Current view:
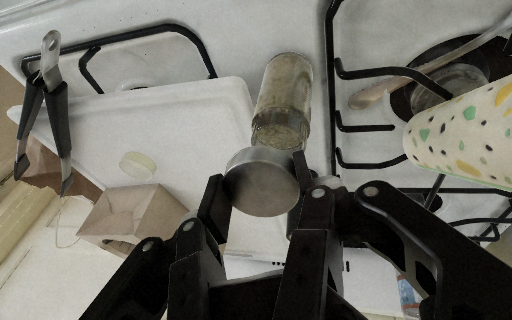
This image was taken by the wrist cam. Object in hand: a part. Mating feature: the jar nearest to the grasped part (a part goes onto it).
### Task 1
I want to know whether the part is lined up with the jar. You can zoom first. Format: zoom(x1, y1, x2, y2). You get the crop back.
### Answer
zoom(180, 70, 330, 220)
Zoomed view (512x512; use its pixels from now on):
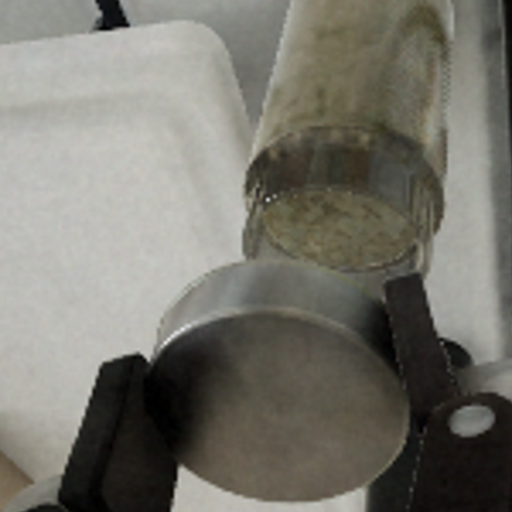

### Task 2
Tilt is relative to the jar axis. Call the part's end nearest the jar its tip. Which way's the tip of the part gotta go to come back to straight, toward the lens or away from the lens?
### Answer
Toward

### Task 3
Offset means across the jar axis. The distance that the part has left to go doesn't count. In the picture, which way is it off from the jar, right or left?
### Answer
left

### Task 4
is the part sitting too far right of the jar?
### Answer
no

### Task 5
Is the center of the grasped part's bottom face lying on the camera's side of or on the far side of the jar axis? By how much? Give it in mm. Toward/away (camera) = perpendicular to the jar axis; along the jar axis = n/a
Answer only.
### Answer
camera's side, 3 mm

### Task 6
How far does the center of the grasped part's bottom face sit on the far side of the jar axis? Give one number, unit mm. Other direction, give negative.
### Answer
-3
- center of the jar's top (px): x=334, y=255
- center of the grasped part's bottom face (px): x=282, y=362
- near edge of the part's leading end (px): x=297, y=257
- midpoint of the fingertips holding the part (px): x=274, y=351
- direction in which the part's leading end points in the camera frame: [0.14, -0.60, 0.79]
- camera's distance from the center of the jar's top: 17.1 cm
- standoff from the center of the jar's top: 30 mm
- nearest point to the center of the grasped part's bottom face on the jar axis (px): x=316, y=378
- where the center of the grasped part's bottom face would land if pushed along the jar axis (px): x=304, y=240
